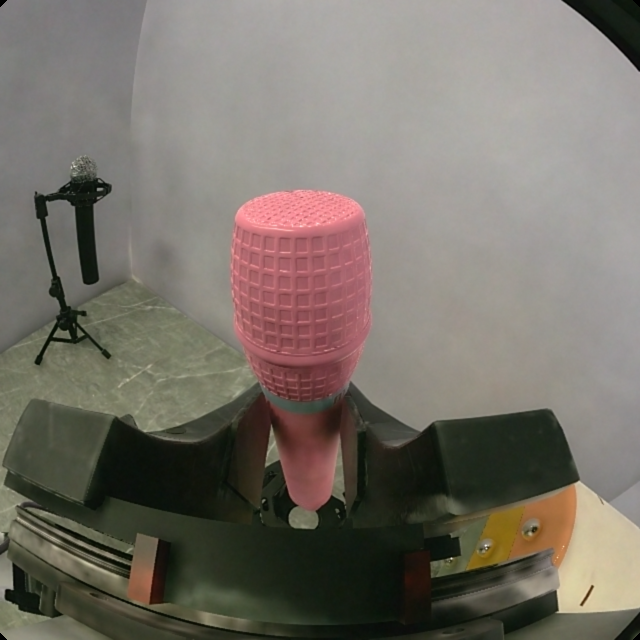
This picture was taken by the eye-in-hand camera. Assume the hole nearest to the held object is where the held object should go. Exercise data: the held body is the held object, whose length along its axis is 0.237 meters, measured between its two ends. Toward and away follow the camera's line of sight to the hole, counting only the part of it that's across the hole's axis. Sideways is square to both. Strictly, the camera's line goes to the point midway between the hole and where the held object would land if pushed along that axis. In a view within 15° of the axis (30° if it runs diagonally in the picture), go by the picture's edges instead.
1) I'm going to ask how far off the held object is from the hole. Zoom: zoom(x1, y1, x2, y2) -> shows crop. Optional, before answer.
zoom(250, 460, 350, 560)
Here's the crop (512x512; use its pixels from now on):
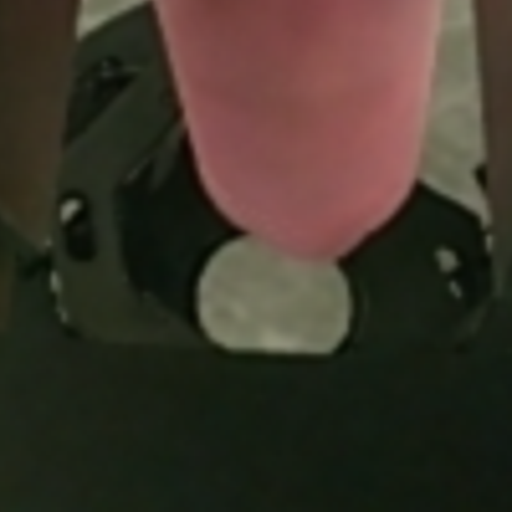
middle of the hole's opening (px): (276, 297)
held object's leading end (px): (312, 219)
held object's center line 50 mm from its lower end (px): (306, 115)
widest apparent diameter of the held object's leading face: 103 px
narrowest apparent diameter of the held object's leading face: 91 px
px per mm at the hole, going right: 5.6
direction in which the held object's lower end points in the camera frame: [-0.01, 0.78, 0.63]

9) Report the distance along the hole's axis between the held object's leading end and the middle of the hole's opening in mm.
Can't tell exactly from this far: about 10 to 40 mm. A closer look would help.
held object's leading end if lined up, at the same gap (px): (305, 258)
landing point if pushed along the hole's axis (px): (283, 261)

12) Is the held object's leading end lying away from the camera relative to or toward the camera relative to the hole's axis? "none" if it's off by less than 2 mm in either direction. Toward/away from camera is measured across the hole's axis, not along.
away

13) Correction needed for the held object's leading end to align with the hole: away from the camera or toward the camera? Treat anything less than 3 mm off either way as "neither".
toward

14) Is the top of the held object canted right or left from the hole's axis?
left

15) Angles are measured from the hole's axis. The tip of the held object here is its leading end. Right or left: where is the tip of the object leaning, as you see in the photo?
right

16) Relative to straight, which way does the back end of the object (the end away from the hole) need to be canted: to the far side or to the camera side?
Far side

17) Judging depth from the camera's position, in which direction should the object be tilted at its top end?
Away from the camera's position
